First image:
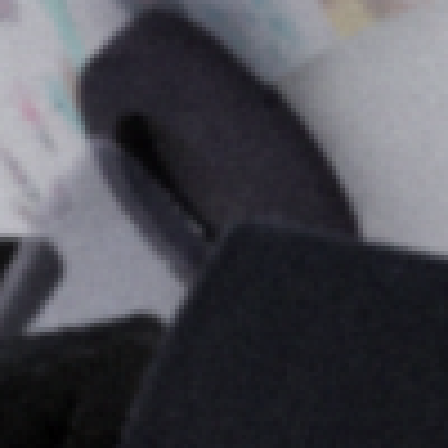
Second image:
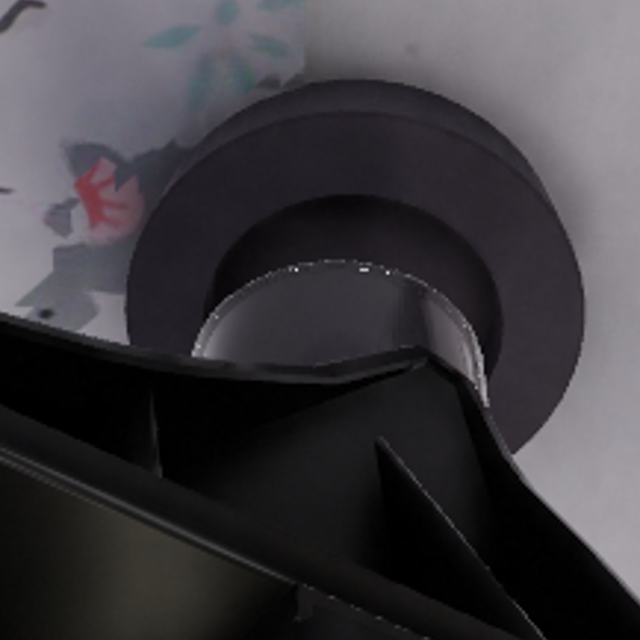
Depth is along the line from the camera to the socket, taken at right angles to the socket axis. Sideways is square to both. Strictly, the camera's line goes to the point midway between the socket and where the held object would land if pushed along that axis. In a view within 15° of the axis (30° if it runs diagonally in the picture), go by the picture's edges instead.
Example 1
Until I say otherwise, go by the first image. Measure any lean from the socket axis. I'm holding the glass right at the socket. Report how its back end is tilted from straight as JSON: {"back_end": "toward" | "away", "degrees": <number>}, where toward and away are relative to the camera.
{"back_end": "away", "degrees": 7.3}
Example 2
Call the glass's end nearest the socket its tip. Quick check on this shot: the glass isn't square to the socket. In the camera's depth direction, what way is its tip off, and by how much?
Toward the camera, 7.3°
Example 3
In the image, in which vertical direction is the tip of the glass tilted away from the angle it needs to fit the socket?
Up
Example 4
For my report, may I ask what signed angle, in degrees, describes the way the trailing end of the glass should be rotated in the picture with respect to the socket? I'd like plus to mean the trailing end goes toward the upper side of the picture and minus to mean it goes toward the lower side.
+1.8°
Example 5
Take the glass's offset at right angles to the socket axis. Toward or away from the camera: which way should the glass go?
Toward the camera
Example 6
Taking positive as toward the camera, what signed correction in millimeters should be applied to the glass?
+7 mm
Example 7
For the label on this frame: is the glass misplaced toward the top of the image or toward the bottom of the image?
Top
